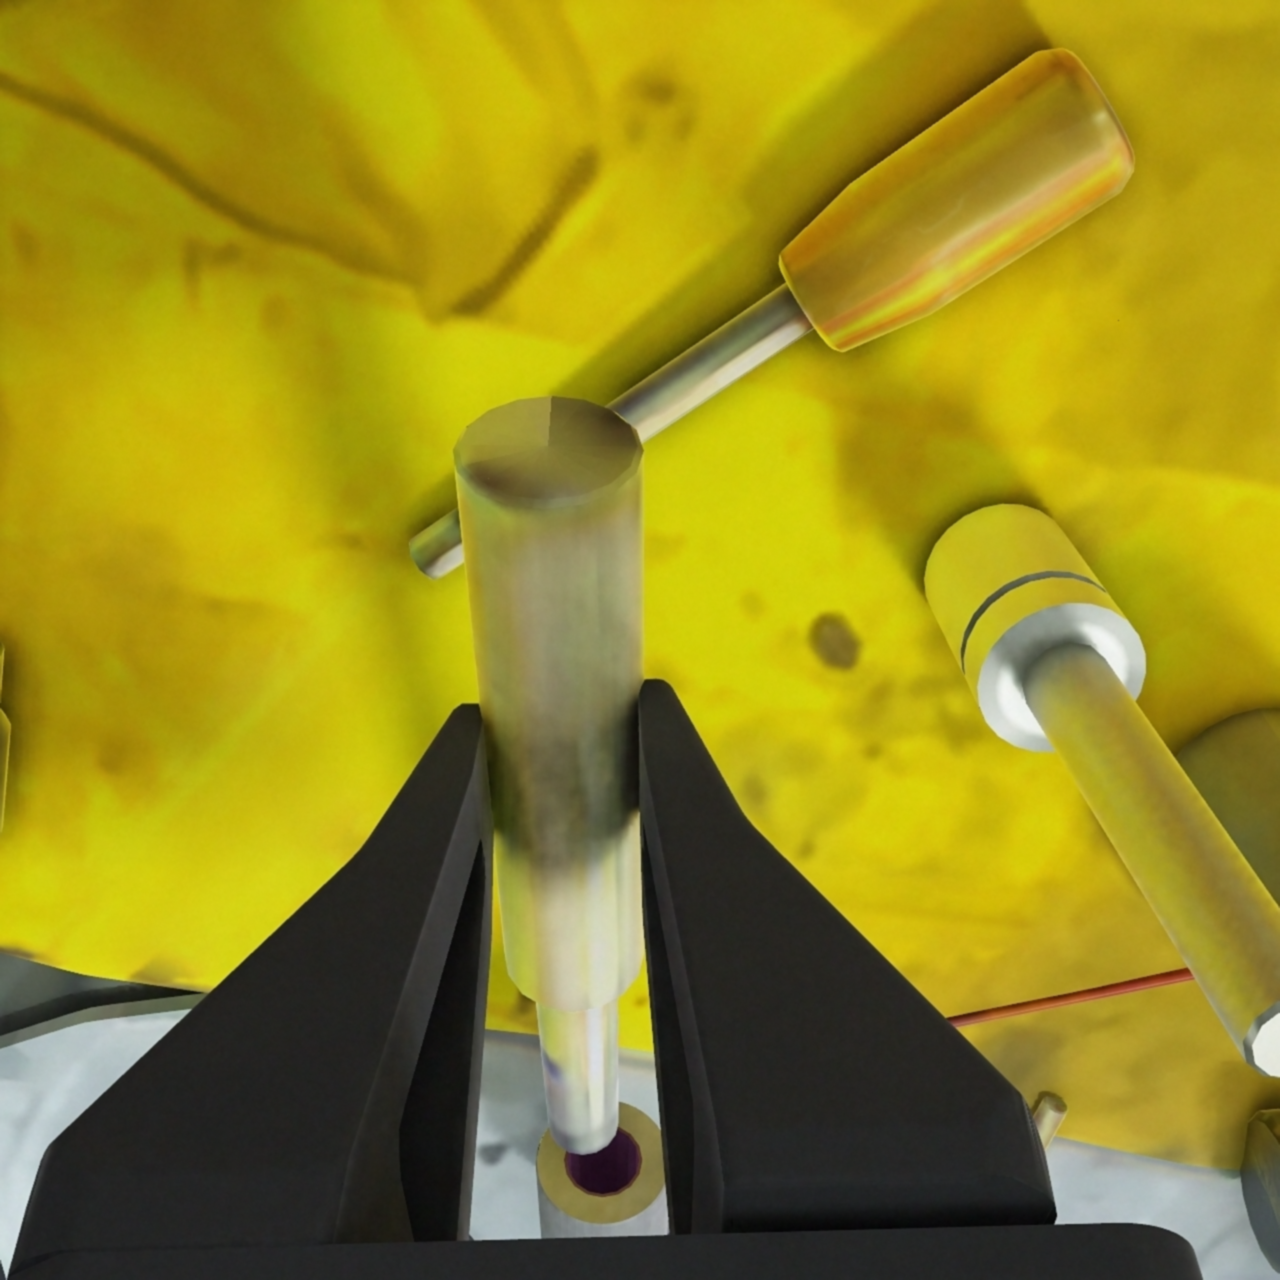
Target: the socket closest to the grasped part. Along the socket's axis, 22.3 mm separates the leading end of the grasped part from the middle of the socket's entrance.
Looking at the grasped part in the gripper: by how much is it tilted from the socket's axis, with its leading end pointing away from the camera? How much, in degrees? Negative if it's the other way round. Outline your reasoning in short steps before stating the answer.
Leading end at (583, 1124)
50 mm back along its center line: (572, 907)
If it were straight, that would be at (576, 914)
The difference has a component of 7.6 px away from the camera
At about 6.77 px/mm, that's 7.6 / 6.77 = 1.1 mm
Its rear end leans asin(1.1 / 50) = 1° that way, so its leading end points towards the camera
So: -1
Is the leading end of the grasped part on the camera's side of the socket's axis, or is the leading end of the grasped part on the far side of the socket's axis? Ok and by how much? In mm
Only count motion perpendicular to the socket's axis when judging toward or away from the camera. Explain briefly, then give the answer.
Leading end at (583, 1124), socket at (603, 1159)
Gap along the axis ≈ 22.3 mm
Pushed straight in, it lands at (585, 1198)
Its miss has a component of 37.8 px towards the camera
Scale that way ≈ 6.11 px/mm
Offset = 37.8 / 6.11 = 6.2 mm
So: Camera's side, 6.2 mm
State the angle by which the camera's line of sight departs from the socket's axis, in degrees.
28°
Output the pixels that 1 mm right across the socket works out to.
6.4
